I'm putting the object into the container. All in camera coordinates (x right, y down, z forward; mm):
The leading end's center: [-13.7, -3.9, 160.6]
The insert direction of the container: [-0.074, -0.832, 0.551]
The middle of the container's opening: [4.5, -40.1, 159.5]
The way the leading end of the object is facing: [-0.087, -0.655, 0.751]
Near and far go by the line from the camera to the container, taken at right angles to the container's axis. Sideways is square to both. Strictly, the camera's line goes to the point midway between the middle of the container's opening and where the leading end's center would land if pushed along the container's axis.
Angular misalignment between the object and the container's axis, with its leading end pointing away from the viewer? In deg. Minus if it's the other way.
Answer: +15.3

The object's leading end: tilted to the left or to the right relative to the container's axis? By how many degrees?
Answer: Left, 1.3°

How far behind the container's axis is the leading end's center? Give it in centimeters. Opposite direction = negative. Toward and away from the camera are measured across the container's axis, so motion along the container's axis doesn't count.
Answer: +2.03

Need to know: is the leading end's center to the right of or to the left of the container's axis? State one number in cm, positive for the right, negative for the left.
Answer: -2.10
